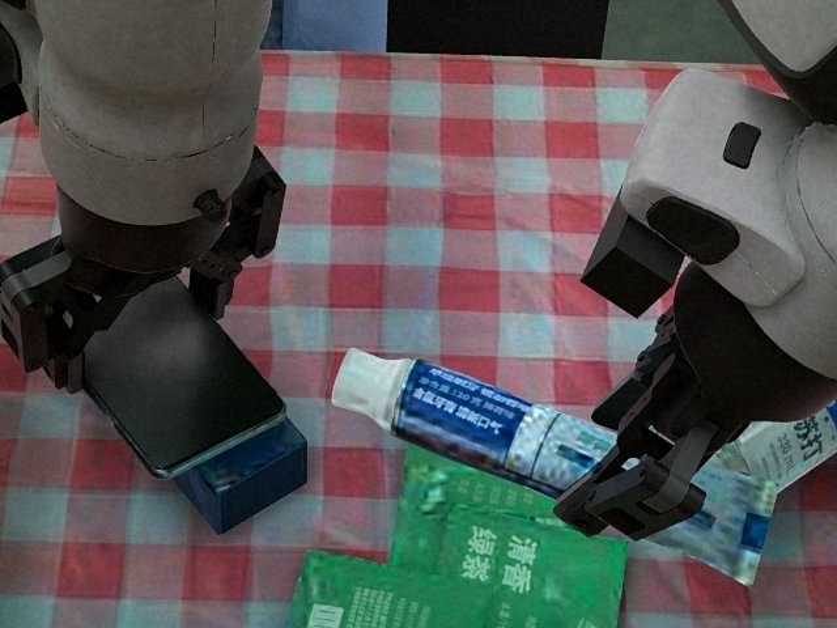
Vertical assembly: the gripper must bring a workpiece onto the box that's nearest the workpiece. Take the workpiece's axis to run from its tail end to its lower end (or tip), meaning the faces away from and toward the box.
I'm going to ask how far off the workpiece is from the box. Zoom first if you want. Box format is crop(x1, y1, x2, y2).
crop(20, 90, 540, 610)
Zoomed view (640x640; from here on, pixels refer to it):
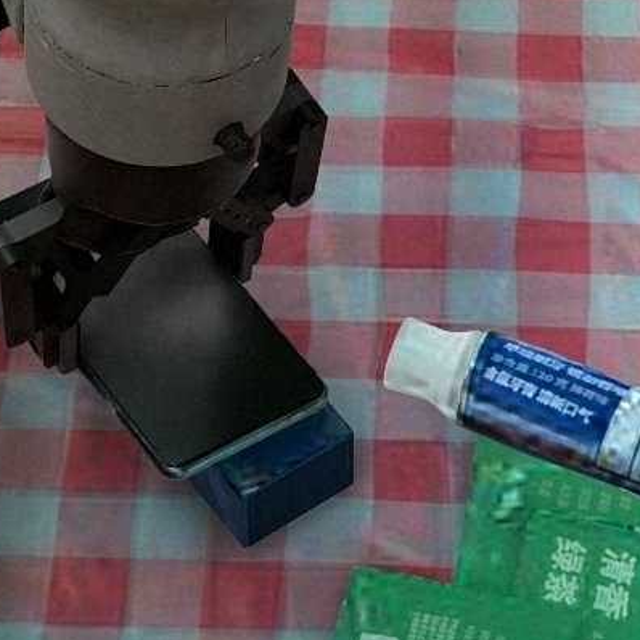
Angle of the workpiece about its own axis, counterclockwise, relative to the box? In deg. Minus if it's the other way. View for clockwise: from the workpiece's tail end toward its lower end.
-1
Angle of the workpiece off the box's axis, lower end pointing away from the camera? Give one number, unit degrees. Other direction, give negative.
-1
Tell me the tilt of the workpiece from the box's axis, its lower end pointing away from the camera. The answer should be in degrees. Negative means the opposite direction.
-1
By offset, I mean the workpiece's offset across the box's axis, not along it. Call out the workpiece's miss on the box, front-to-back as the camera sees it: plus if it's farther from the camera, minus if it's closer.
-5 mm
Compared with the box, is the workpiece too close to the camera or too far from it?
Too close
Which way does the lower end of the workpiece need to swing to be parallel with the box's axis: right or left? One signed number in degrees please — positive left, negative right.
+1
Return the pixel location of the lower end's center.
[146, 312]
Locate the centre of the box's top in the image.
[191, 332]
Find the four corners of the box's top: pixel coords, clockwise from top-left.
[30, 240], [145, 184], [361, 429], [242, 496]
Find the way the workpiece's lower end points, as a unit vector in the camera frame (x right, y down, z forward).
[-0.02, 0.66, 0.75]
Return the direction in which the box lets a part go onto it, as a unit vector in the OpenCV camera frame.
[-0.04, 0.65, 0.76]
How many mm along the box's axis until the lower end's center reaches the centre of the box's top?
21 mm
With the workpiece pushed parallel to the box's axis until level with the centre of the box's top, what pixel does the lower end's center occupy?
[150, 345]
